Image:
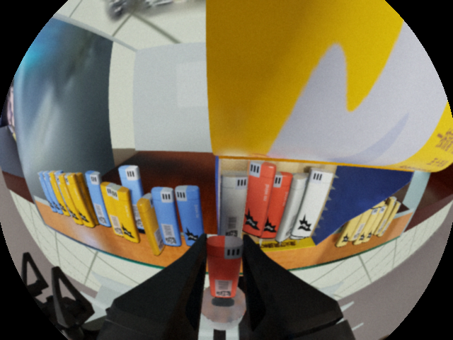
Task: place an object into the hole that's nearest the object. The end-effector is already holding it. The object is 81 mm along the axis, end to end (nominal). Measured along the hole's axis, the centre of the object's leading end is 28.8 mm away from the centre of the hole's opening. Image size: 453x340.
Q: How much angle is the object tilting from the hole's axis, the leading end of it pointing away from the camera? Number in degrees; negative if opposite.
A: -1
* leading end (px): [223, 293]
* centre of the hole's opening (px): [222, 302]
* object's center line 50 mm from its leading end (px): [224, 267]
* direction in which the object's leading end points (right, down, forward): [-0.03, 0.94, 0.35]
